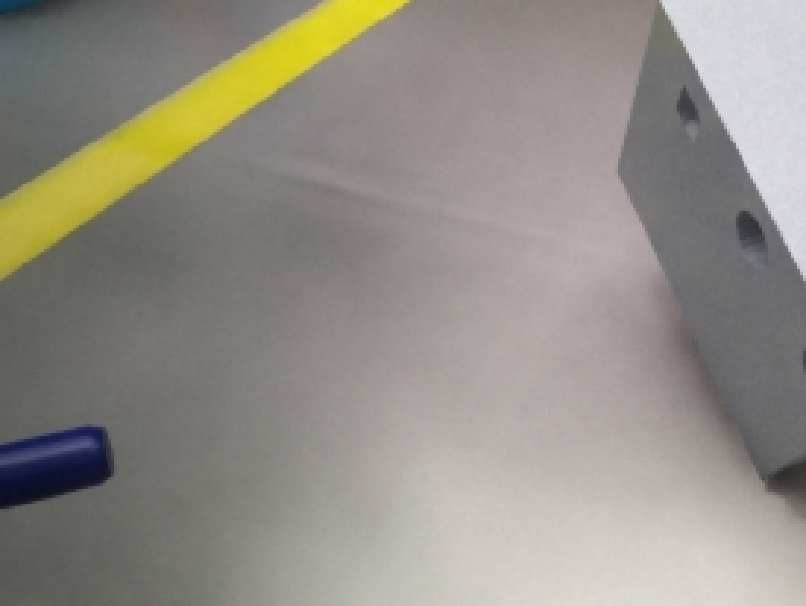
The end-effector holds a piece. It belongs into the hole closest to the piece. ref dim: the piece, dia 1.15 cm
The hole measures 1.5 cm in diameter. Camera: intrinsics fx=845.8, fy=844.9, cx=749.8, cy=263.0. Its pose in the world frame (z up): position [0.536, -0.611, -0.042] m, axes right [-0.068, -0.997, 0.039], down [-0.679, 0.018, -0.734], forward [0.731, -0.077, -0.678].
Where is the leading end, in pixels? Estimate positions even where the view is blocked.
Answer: [108, 451]
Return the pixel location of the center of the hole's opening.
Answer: [751, 240]
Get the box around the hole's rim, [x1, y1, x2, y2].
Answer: [736, 209, 767, 270]
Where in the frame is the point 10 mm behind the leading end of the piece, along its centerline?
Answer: [40, 468]
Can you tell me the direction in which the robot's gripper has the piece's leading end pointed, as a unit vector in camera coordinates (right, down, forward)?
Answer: [0.84, -0.18, 0.52]
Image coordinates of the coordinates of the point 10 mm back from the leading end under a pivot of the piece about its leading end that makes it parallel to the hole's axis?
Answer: [44, 474]
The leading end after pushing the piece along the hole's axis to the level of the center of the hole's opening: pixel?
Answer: [737, 235]
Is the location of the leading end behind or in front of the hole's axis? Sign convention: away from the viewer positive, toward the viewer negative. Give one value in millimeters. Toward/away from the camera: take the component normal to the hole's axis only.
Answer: 7.0
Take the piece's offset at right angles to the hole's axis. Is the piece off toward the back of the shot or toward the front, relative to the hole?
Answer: Toward the back
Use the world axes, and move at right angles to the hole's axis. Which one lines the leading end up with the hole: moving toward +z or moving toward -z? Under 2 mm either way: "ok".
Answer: +z
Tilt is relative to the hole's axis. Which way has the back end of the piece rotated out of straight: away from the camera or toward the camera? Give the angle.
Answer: Toward the camera, 8.2°
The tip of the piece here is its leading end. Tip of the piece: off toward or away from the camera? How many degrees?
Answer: Away, 8.2°
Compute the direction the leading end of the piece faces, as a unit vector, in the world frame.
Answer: [0.44, -0.88, -0.19]
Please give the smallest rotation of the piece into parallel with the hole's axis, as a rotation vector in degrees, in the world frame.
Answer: [-10, -5, -1]
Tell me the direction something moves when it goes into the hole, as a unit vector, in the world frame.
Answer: [0.44, -0.90, 0.00]
